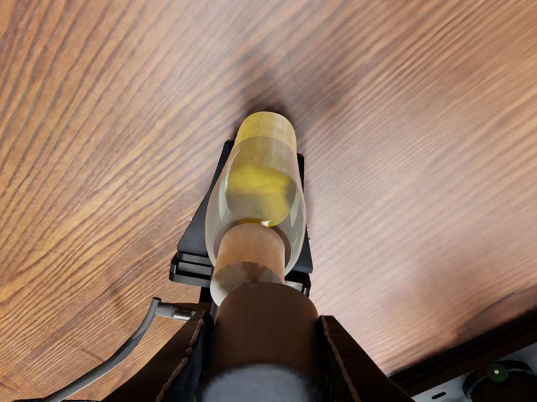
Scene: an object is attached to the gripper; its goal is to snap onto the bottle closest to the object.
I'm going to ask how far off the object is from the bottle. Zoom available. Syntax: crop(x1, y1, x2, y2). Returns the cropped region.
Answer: crop(150, 212, 340, 402)
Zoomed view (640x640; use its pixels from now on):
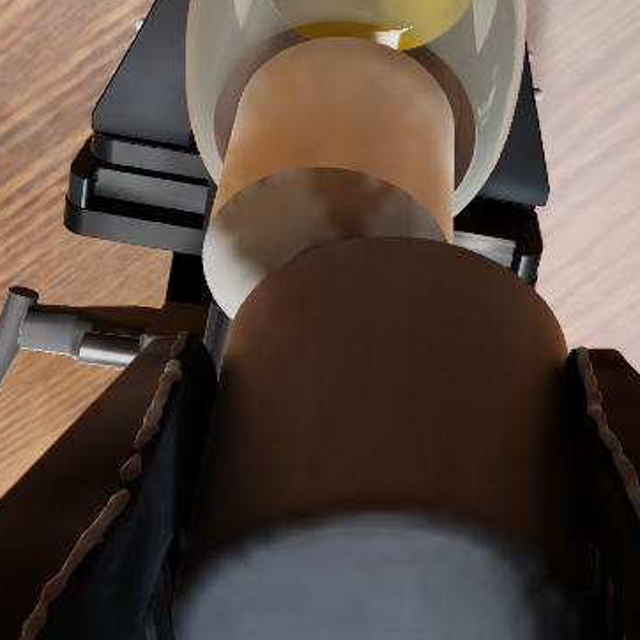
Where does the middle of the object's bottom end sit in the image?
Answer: (396,369)
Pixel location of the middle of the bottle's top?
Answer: (326,273)
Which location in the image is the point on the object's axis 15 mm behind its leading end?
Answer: (390,514)
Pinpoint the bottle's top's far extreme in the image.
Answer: (320,364)
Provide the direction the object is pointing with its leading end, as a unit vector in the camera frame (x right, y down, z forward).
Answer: [0.03, -0.45, 0.89]
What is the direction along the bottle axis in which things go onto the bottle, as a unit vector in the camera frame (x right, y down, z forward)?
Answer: [0.03, -0.45, 0.89]
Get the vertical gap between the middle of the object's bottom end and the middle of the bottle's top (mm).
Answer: 12.1
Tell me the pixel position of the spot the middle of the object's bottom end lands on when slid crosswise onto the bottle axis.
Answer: (314,365)
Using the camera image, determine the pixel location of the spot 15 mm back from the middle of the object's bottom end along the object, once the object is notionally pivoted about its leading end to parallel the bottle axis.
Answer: (389,514)
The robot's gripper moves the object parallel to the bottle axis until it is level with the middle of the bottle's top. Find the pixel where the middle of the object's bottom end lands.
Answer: (400,277)
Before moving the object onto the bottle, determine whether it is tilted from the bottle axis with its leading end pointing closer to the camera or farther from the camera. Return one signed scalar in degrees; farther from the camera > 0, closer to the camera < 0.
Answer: 0
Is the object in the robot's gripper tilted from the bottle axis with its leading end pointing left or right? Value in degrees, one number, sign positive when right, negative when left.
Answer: 0
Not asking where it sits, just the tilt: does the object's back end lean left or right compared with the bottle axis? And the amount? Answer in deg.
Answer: 0°
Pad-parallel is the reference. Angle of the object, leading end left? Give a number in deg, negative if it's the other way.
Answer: 0
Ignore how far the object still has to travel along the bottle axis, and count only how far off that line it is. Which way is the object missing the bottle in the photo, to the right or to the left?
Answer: It's missing it to the right.
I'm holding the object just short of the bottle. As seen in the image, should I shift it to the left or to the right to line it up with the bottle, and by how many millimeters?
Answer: To the left, 7.7 mm
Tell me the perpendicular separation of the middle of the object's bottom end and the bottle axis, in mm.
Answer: 7.7
